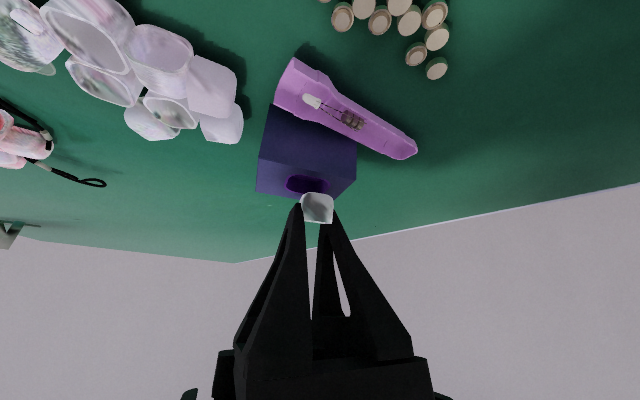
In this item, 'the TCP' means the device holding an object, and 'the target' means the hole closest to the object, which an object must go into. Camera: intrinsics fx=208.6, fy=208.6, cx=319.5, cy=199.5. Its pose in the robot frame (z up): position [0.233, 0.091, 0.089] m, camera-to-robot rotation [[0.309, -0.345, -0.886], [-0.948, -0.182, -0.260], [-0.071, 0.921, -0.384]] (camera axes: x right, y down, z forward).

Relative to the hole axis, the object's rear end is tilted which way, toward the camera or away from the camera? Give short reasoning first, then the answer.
If it were straight, the object would be seen about 66° from end-on
It's seen about 80° from end-on
Its rear end leans 80 - 66 = 14° away from the camera, so its leading end points toward the camera
So: Away

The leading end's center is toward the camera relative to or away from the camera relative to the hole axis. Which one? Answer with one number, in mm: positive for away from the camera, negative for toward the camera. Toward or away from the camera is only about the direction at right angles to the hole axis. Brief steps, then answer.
Leading end at (317, 194), hole at (306, 186)
Gap along the axis ≈ 2.4 mm
Pushed straight in, it lands at (317, 191)
Its miss has a component of 4.4 px away from the camera
Scale that way ≈ 0.71 px/mm
Offset = 4.4 / 0.71 = 6.2 mm
So: 6.2

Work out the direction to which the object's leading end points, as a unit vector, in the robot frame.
[0.24, 0.02, -0.97]

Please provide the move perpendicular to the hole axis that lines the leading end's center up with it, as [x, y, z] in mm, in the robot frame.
[4.3, 8.2, 0.0]

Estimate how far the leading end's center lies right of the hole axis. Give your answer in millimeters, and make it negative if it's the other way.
6.9

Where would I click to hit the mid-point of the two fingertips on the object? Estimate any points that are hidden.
(312, 209)

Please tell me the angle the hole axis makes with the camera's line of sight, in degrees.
64 degrees

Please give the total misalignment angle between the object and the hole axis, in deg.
14 degrees
